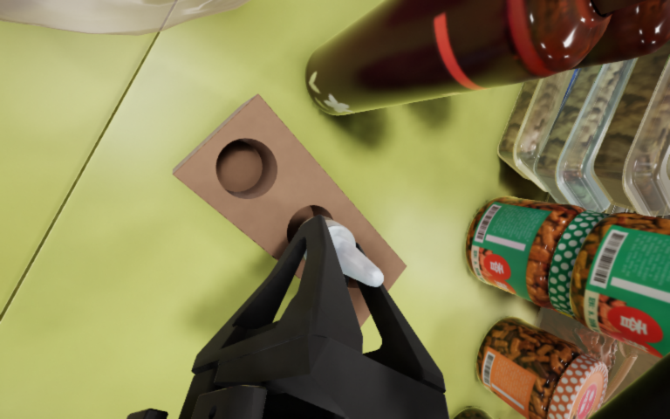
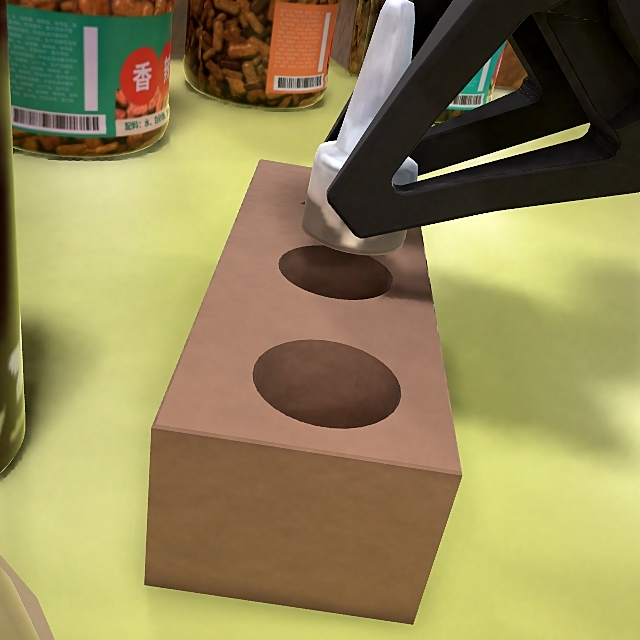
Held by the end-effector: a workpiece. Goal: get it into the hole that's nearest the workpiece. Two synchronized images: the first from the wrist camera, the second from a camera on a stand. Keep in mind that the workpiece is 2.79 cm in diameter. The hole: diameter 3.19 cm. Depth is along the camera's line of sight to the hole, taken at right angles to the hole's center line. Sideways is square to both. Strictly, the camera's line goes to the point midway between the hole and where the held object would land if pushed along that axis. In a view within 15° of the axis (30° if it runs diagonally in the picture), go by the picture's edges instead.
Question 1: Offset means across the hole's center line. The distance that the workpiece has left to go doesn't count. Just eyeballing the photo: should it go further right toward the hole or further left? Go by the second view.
It should go further left.
